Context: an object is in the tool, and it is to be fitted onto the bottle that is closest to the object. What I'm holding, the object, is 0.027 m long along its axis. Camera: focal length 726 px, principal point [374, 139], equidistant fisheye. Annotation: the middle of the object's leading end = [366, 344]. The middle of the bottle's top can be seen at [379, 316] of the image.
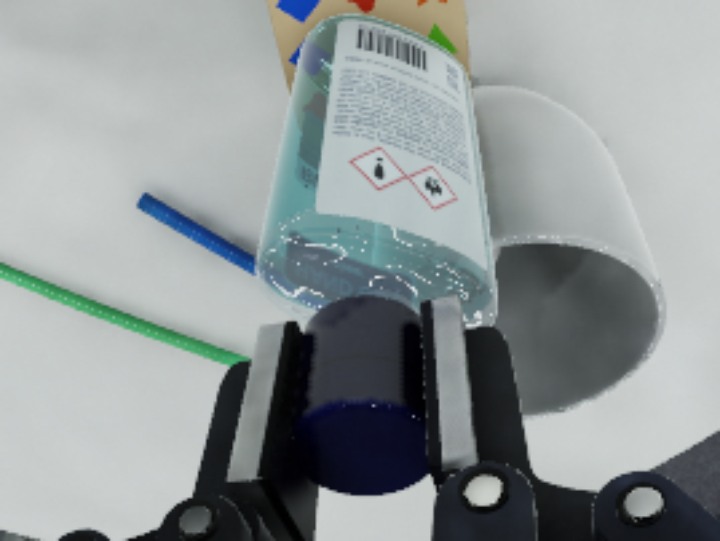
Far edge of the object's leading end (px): [365, 388]
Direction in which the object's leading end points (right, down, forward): [0.01, -0.44, 0.90]
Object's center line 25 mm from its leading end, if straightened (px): [361, 463]
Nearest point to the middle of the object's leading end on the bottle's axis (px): [378, 343]
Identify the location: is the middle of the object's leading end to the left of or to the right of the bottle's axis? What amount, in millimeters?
Left, 2.1 mm
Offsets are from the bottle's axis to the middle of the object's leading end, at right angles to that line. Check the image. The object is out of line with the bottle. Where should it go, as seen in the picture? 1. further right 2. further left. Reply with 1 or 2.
1
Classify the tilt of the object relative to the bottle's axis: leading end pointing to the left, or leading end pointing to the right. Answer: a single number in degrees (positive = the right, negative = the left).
-1
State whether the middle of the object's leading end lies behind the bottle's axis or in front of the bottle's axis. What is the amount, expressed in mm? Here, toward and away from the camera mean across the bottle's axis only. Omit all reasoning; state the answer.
Behind, 0.4 mm
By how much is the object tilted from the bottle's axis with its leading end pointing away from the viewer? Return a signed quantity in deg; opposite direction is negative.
+11
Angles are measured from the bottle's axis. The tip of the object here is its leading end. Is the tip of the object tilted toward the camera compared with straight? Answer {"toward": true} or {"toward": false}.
{"toward": false}
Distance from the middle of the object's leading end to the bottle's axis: 2.1 mm
